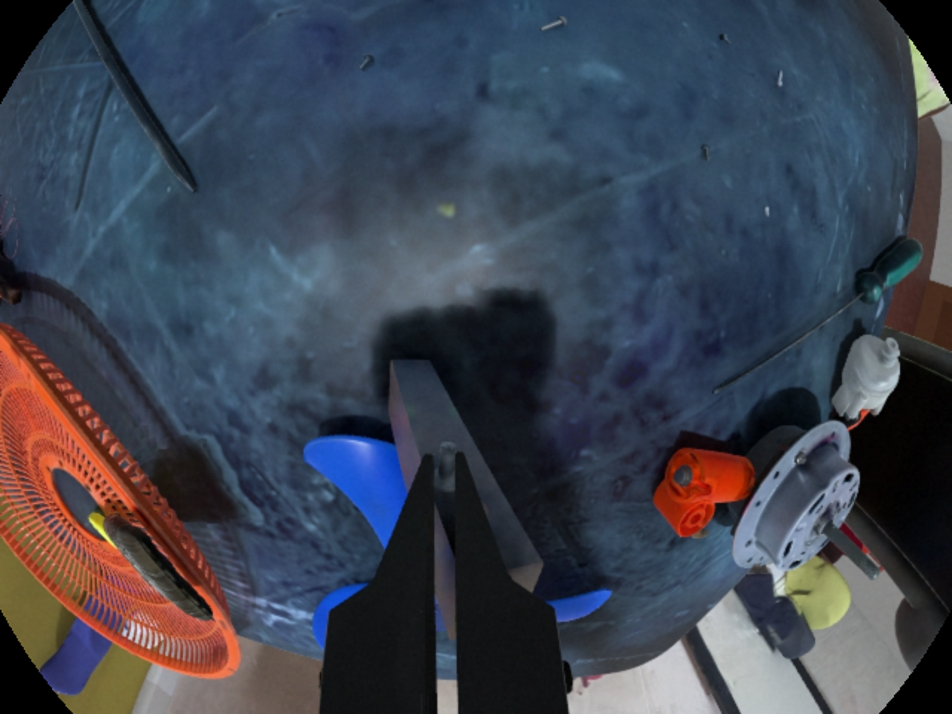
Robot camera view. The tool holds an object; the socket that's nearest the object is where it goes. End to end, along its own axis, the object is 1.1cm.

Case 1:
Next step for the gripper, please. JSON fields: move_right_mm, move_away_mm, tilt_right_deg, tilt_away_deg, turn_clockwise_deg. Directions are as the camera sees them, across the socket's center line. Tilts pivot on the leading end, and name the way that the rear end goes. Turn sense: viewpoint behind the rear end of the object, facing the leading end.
{"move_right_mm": 6.2, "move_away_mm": -3.8, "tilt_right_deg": -1, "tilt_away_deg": 6, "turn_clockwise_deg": 0}
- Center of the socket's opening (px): [472, 509]
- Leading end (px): [444, 485]
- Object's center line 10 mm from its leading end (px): [448, 448]
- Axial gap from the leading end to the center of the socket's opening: 2.2 mm
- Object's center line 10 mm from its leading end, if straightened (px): [448, 445]
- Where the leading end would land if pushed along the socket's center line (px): [443, 493]
